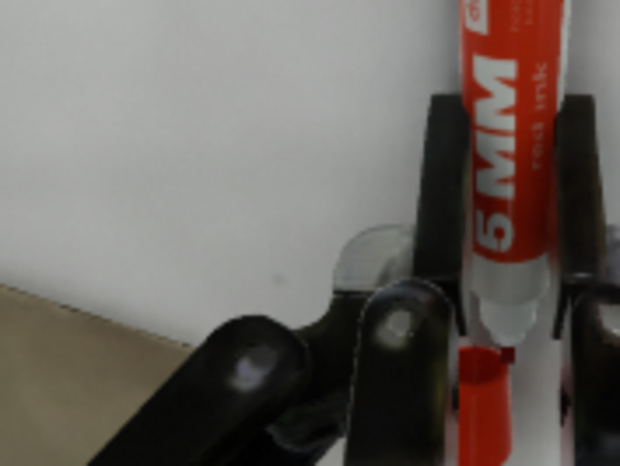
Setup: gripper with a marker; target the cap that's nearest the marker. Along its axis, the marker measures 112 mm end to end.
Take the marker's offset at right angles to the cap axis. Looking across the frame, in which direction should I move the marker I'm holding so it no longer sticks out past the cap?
To the left.

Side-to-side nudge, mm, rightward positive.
-7.1 mm

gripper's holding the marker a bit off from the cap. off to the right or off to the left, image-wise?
to the right

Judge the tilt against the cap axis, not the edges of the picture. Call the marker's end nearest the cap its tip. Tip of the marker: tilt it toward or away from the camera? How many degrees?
Toward, 5°

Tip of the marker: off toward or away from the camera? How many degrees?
Away, 5°
